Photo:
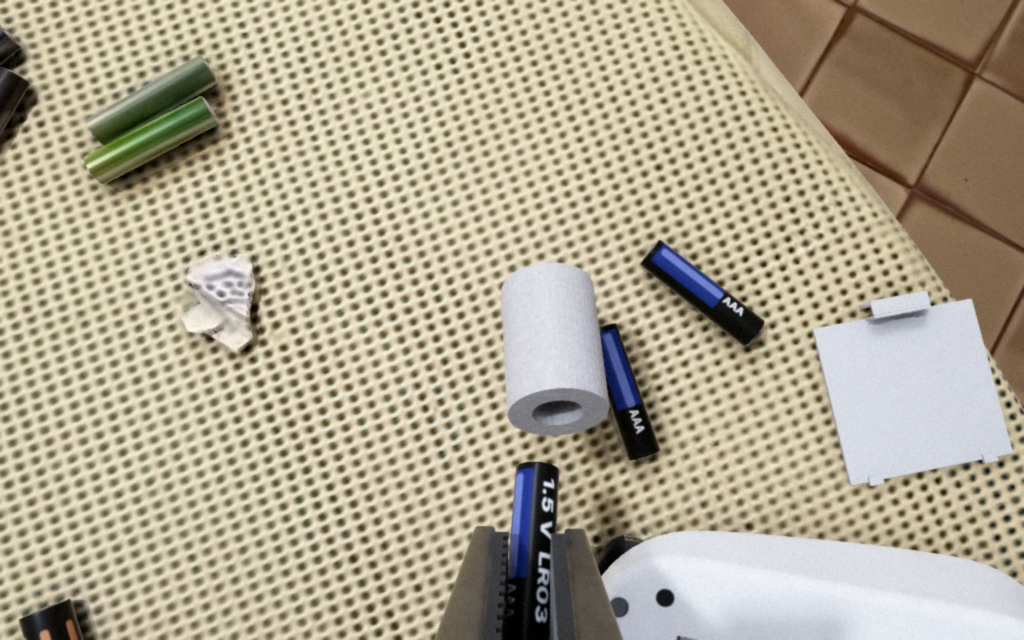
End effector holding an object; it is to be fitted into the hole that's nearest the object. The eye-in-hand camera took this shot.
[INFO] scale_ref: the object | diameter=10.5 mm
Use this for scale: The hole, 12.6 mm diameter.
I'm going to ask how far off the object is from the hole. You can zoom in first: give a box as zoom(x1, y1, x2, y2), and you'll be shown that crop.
zoom(390, 350, 680, 640)
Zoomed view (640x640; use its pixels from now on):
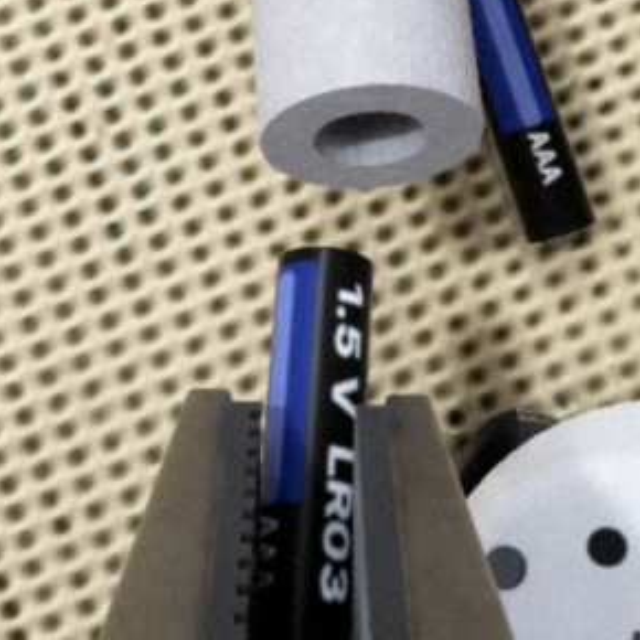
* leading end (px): (326, 258)
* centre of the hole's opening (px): (371, 139)
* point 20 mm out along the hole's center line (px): (386, 312)
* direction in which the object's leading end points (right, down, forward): [0.08, -0.86, 0.50]
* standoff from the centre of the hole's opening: 10.4 mm
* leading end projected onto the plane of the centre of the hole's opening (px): (320, 172)

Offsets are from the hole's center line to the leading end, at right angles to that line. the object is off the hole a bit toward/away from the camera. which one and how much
away, 7.2 mm

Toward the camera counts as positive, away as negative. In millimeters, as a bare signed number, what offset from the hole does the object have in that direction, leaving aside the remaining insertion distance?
-7.2

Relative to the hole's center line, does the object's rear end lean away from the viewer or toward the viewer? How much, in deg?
away, 4°

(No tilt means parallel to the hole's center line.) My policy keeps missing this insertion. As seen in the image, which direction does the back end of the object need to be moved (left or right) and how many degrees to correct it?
Right, 8 degrees

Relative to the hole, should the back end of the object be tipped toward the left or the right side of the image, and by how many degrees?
Toward the right side, 8 degrees

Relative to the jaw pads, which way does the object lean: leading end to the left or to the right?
right
